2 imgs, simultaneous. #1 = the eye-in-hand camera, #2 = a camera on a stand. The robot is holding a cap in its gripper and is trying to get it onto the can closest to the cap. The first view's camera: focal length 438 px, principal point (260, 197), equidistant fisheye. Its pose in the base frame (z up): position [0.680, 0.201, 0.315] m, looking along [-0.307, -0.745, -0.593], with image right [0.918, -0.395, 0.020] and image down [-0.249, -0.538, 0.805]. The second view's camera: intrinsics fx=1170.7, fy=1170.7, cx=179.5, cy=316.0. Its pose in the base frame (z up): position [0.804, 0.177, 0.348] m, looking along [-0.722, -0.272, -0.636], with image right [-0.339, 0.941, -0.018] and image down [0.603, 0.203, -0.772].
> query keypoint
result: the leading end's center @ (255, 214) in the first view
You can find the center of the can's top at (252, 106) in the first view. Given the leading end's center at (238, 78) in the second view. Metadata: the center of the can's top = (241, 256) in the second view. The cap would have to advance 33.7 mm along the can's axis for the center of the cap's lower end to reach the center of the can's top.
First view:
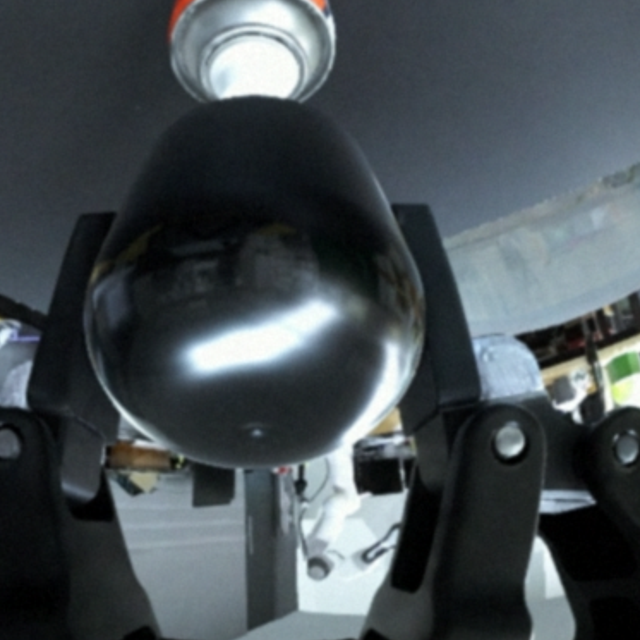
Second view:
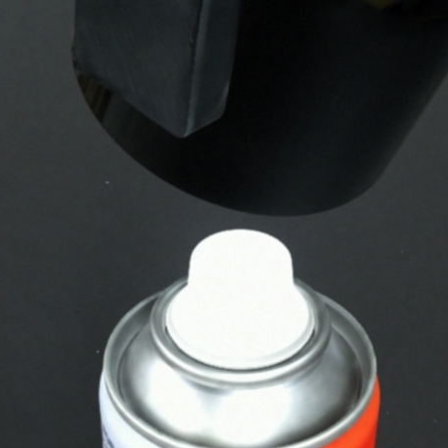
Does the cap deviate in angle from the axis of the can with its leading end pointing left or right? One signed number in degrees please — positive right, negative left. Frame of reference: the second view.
-19

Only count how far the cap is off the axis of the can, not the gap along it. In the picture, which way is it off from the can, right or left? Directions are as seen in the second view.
left

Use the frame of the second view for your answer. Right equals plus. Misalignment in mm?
-0.9 mm

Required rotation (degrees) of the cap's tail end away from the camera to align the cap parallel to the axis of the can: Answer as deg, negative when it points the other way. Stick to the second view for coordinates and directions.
+16

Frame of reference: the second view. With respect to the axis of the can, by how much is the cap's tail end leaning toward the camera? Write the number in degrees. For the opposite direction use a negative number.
+16

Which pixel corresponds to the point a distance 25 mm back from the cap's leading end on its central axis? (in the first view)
(255, 290)

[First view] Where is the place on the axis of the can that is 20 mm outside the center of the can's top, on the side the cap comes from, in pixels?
(253, 163)

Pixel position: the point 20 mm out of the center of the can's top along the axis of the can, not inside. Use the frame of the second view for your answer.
(243, 156)

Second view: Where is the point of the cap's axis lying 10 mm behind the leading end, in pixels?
(261, 31)

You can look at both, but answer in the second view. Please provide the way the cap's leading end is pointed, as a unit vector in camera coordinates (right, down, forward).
[-0.30, 0.53, 0.80]

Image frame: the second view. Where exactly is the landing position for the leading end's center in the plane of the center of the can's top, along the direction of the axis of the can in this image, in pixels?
(236, 254)

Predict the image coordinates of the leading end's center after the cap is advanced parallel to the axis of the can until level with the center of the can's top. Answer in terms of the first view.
(253, 108)

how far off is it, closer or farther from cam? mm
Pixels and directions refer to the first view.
farther, 0.9 mm
